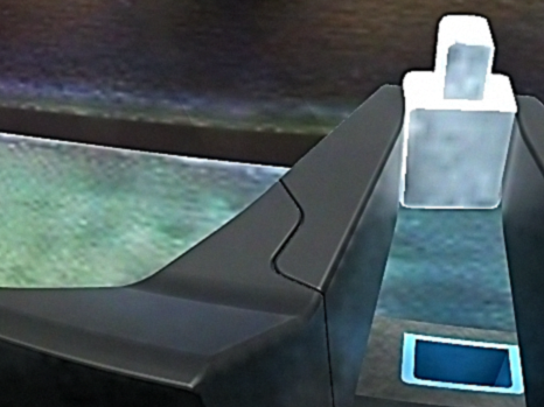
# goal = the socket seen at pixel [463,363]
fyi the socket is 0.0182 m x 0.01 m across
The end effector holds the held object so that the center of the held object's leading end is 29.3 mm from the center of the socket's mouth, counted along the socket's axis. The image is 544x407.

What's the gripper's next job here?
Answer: Swing the held object's rear end 3° right and 11° to the far side, pivoting on its leading end. Turn it 5° clockwise, as seen from its rear end. Shift the held object 10.6 mm right and 11.3 mm to the near side. Then push it straight in.
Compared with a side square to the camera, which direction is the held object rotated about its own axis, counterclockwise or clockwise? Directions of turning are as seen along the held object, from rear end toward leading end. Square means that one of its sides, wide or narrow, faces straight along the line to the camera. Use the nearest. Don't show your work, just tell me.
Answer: Counterclockwise
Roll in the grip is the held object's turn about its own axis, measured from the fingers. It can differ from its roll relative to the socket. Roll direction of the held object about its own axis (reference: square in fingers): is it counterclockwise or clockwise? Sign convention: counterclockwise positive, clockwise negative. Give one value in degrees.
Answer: 5
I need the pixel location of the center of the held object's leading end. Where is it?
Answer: x=447, y=192
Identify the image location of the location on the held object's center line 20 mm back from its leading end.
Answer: x=459, y=97
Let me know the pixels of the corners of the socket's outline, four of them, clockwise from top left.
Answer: x=415, y=338, x=508, y=349, x=512, y=388, x=413, y=378
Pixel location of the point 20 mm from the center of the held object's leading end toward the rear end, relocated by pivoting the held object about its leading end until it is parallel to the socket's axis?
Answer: x=470, y=88
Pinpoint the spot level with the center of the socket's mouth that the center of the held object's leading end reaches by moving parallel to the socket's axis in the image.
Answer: x=420, y=310
